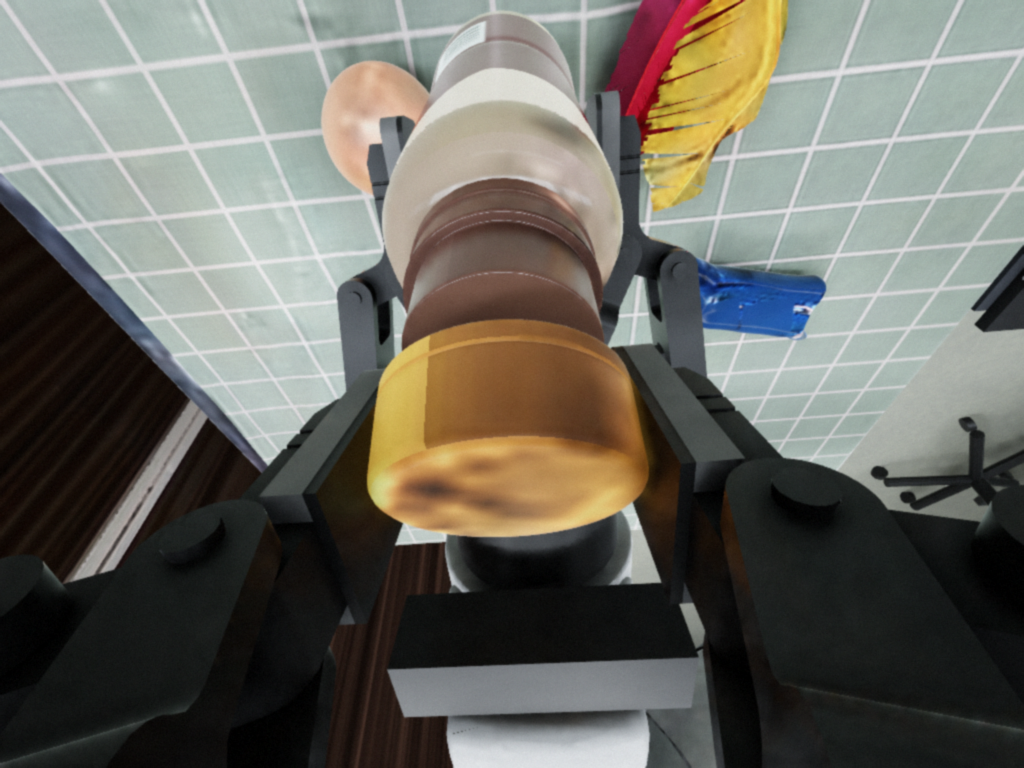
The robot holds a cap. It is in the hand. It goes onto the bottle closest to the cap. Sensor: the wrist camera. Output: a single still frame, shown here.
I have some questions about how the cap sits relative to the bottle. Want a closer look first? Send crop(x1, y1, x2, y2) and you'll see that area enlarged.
crop(350, 200, 700, 550)
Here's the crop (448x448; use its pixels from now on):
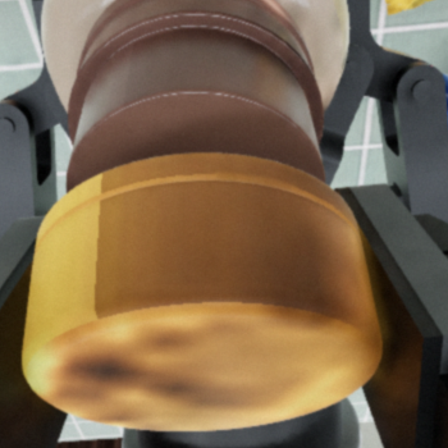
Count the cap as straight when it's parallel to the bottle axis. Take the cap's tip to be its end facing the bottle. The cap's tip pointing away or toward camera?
toward
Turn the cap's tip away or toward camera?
away
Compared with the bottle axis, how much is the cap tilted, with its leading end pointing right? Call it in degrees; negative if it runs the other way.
-1
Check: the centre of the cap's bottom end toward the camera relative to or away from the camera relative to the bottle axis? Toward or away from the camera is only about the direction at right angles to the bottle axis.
away
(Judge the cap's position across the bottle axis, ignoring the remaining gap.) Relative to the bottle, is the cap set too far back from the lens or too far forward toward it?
Too far back from the lens, 2.2 mm.
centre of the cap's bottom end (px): (199, 259)
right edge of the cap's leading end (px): (354, 253)
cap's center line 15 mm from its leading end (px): (203, 373)
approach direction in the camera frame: [-0.02, -0.72, 0.69]
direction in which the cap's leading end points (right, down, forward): [-0.05, -0.82, 0.56]
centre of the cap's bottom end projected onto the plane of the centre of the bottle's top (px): (198, 215)
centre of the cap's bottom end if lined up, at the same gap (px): (196, 247)
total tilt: 9°
